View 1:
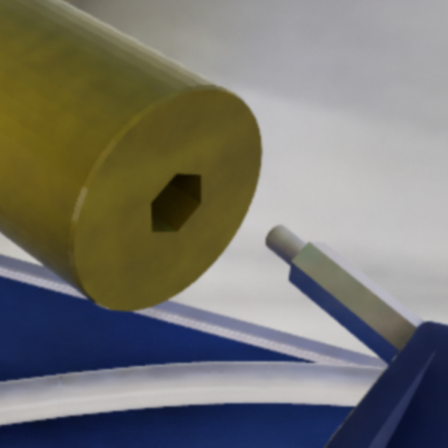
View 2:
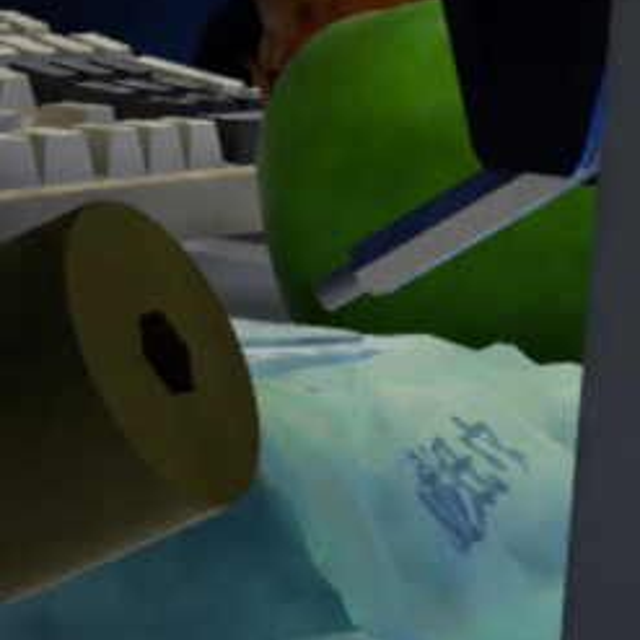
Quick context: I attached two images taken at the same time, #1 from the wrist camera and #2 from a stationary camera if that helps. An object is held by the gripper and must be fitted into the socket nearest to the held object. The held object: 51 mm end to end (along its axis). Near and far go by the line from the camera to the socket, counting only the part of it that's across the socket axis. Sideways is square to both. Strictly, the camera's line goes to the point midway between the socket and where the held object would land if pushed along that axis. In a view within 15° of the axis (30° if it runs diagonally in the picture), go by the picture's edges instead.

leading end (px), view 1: (273, 234)
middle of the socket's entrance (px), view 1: (177, 203)
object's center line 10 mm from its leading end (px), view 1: (338, 287)
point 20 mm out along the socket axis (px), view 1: (305, 285)
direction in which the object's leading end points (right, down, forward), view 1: [-0.72, -0.52, 0.46]
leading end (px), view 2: (323, 296)
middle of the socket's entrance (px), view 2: (166, 352)
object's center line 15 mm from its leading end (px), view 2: (459, 217)
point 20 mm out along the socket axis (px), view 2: (359, 264)
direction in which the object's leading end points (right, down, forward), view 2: [-0.82, 0.45, 0.36]
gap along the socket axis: 14.3 mm
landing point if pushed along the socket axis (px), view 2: (186, 359)
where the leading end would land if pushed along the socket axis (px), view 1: (182, 178)

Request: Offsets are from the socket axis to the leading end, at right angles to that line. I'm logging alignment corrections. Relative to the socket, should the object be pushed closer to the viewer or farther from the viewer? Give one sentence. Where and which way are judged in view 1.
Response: It should be pushed farther from the viewer.

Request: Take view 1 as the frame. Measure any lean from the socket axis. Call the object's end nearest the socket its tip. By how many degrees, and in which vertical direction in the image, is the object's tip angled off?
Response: 6.4° up

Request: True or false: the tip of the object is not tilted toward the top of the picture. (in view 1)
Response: False
